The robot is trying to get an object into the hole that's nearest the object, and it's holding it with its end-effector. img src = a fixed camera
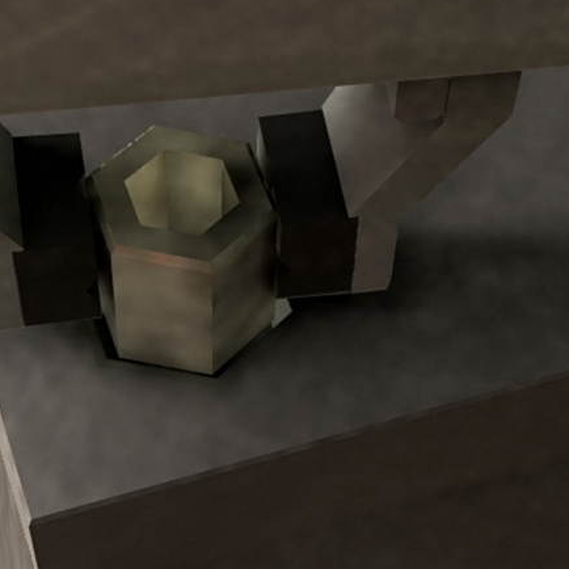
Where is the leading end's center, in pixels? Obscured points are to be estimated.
(184, 301)
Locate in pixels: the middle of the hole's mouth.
(184, 292)
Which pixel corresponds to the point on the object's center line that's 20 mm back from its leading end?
(182, 202)
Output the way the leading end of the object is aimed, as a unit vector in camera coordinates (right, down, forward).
[-0.09, 0.54, 0.83]
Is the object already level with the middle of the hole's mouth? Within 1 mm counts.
yes
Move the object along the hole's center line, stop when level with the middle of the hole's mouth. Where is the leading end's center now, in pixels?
(184, 304)
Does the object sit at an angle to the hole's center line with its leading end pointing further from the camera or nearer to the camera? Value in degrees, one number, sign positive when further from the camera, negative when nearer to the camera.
-1
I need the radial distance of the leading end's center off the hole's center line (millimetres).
2 mm
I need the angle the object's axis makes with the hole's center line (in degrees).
1°
